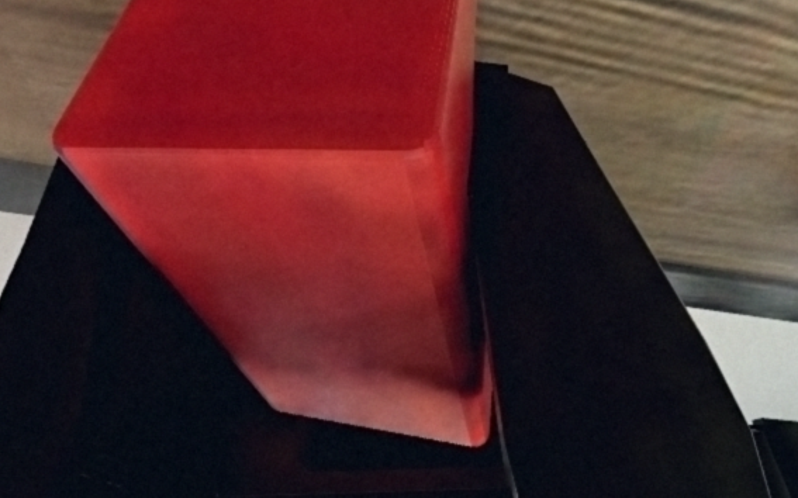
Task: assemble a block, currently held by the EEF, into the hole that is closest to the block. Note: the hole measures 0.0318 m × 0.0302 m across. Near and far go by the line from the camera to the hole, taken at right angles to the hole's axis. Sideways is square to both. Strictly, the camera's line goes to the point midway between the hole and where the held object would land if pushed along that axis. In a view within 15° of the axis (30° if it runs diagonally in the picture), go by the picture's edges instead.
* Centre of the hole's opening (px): [399, 357]
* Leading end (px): [387, 330]
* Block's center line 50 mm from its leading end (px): [297, 101]
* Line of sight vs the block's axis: 26°
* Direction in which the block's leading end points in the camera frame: [0.29, 0.62, 0.73]
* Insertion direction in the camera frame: [0.29, 0.54, 0.79]
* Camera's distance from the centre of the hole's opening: 9.9 cm
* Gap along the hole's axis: 2 mm
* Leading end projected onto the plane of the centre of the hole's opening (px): [389, 333]
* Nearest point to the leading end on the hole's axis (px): [398, 354]
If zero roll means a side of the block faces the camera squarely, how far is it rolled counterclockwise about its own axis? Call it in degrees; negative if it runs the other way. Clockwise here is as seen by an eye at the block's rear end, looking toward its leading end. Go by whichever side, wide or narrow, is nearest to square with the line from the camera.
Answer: -29
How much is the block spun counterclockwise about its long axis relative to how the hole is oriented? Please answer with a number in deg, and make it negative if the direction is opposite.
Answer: -13
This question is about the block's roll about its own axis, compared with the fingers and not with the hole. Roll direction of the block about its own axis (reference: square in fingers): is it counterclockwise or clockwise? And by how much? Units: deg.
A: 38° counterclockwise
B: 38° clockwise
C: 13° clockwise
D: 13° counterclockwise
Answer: C
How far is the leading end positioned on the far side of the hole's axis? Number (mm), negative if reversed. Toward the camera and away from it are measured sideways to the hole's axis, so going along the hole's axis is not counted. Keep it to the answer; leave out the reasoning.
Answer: 4
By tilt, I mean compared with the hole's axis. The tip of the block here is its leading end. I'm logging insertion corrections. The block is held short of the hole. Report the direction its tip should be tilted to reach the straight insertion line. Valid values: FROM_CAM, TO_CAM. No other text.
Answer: FROM_CAM
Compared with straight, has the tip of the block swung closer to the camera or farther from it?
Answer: closer
